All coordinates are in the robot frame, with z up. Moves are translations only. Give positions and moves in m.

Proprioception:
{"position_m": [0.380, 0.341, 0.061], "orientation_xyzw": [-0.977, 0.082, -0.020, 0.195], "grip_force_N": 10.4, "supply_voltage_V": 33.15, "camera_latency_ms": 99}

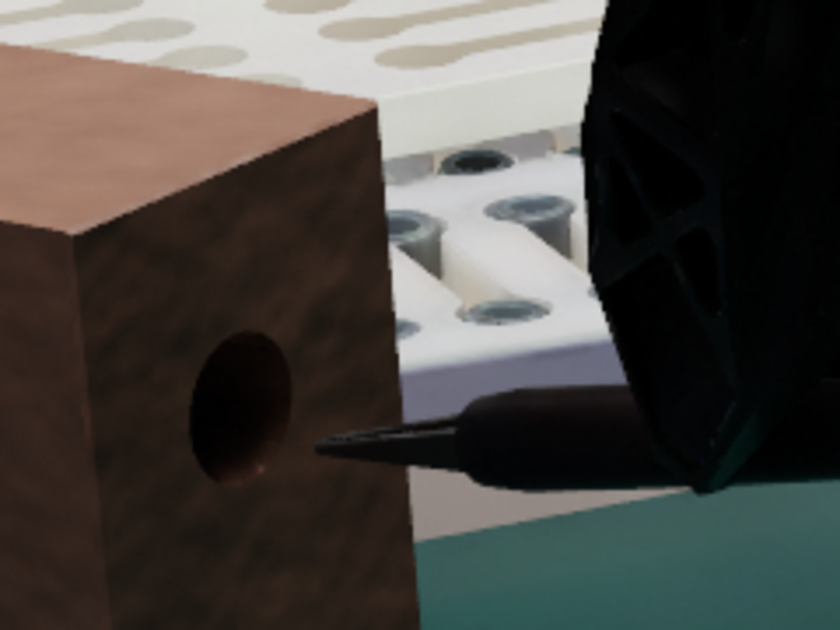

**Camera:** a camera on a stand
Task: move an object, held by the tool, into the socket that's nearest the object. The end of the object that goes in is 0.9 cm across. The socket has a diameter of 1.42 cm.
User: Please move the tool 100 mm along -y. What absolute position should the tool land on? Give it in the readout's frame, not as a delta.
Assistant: [0.380, 0.241, 0.061]
